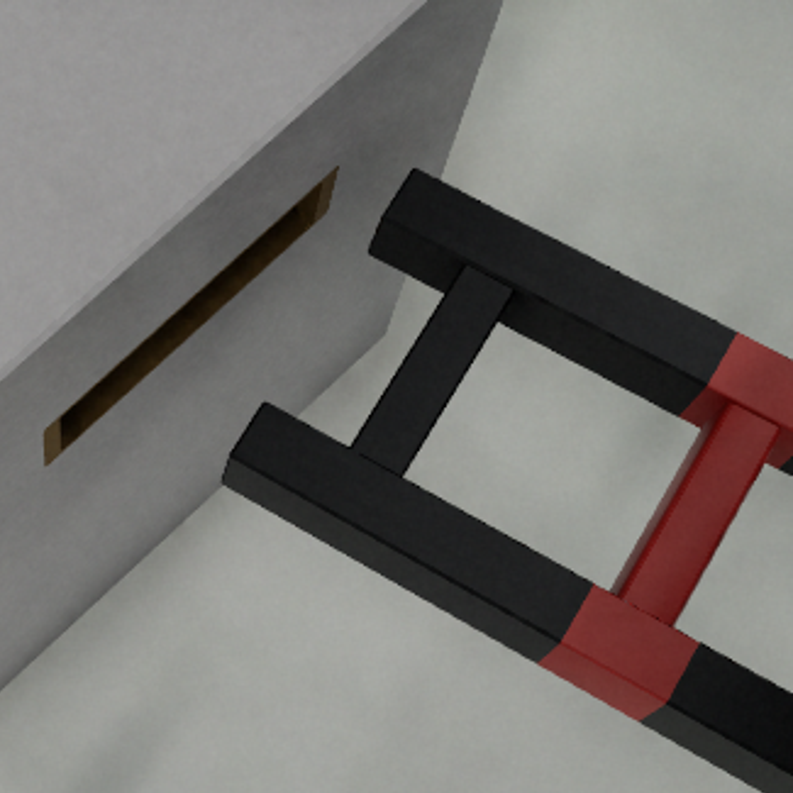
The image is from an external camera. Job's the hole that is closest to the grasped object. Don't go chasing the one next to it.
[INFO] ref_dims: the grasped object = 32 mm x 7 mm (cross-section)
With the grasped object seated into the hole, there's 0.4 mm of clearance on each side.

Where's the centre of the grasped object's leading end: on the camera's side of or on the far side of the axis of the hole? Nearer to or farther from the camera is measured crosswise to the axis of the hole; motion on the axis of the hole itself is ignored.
camera's side
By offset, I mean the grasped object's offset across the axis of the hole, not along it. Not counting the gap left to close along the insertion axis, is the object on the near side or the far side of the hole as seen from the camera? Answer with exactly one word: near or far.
near
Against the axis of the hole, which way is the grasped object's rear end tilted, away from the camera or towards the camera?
away
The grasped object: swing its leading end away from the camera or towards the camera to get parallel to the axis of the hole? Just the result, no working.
away
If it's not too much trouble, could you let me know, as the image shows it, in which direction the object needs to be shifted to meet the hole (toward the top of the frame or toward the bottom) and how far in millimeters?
Toward the bottom of the frame, 6.7 mm
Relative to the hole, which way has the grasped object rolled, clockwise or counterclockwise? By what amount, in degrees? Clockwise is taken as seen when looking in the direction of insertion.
1° clockwise
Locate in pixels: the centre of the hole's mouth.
(191, 317)
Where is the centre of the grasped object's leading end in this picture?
(316, 323)
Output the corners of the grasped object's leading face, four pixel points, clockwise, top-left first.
(414, 164), (397, 204), (218, 483), (228, 454)
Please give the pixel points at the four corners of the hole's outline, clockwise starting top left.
(59, 418), (323, 180), (313, 223), (60, 451)
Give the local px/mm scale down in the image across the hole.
11.3
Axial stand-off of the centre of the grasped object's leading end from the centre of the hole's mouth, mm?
9.4 mm
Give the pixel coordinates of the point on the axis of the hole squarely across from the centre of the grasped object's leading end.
(267, 384)
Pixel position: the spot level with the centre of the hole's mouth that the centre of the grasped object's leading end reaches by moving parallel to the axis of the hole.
(237, 256)
